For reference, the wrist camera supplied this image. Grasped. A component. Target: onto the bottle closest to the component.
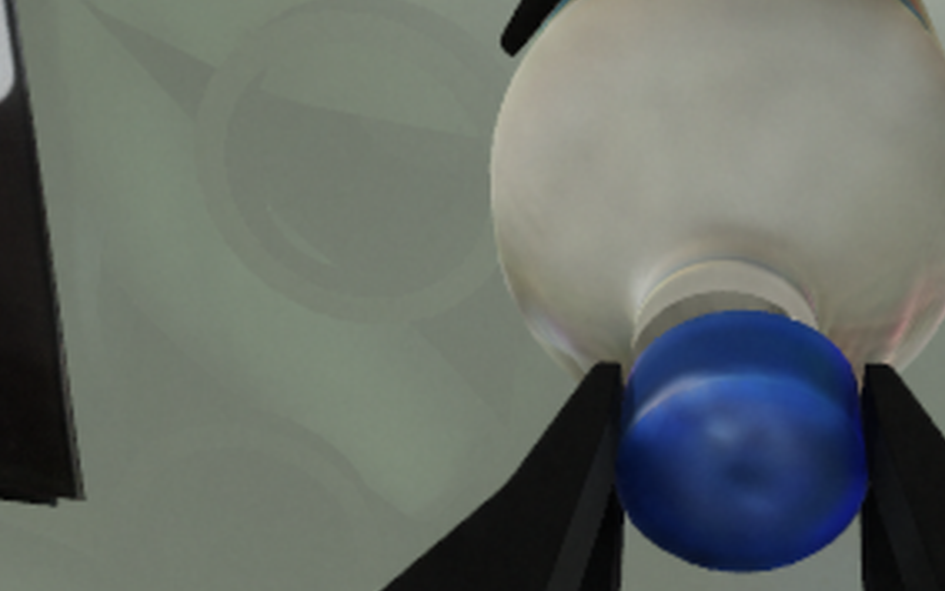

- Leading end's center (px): (741,407)
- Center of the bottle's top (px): (724,379)
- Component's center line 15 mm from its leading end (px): (741,491)
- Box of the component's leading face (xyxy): [623, 309, 860, 494]
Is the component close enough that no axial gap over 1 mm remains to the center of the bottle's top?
No
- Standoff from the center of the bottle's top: 7.1 mm
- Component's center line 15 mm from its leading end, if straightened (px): (740,474)
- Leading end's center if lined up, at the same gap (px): (723,407)
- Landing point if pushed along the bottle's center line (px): (742,378)
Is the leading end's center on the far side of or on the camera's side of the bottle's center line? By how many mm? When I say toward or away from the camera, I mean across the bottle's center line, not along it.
Camera's side, 0.2 mm
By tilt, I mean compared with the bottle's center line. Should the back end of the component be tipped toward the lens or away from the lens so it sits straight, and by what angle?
Toward the lens, 9°
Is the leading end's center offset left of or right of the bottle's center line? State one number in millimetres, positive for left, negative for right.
-2.2
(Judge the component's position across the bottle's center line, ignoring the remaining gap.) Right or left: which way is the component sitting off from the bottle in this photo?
right
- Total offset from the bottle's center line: 2.2 mm
